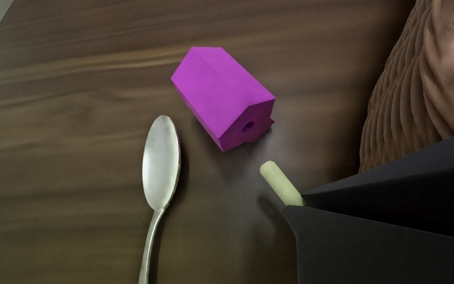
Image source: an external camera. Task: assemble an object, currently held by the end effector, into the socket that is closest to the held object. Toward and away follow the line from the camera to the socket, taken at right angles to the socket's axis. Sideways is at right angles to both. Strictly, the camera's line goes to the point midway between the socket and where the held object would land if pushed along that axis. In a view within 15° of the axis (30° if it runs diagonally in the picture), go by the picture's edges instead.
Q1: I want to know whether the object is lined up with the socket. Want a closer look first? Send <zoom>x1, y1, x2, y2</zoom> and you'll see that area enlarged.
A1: <zoom>200, 90, 310, 200</zoom>
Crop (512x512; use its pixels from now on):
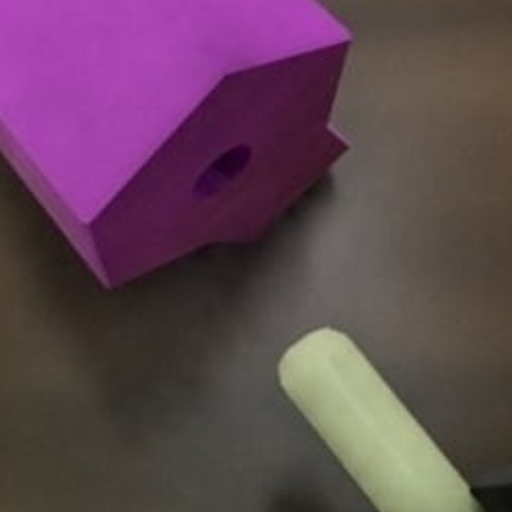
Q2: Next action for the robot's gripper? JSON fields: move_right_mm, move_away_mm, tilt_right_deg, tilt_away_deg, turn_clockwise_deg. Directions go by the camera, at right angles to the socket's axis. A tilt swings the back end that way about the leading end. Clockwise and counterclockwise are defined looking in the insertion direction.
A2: {"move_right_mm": 5.1, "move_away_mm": 3.1, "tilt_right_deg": 2, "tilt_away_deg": -5, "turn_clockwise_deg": 0}
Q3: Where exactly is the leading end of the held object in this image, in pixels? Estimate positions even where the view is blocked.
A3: (299, 342)
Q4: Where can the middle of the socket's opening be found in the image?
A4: (221, 172)
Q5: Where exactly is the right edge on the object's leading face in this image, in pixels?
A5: (328, 319)
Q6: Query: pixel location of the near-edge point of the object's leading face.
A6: (296, 341)
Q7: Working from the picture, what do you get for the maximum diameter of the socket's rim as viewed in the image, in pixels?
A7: 80 px
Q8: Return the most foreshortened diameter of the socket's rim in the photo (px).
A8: 27 px
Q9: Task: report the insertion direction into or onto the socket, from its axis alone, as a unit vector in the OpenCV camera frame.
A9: [-0.59, -0.73, 0.35]
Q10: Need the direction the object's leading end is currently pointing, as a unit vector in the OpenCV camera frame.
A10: [-0.58, -0.77, 0.27]
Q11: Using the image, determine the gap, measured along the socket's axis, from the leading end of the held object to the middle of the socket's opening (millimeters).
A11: 18 mm
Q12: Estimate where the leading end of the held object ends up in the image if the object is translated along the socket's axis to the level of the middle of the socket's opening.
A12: (176, 199)
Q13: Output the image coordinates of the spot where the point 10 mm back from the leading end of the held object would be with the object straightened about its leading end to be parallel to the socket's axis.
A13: (376, 432)
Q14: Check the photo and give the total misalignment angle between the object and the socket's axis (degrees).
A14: 5°
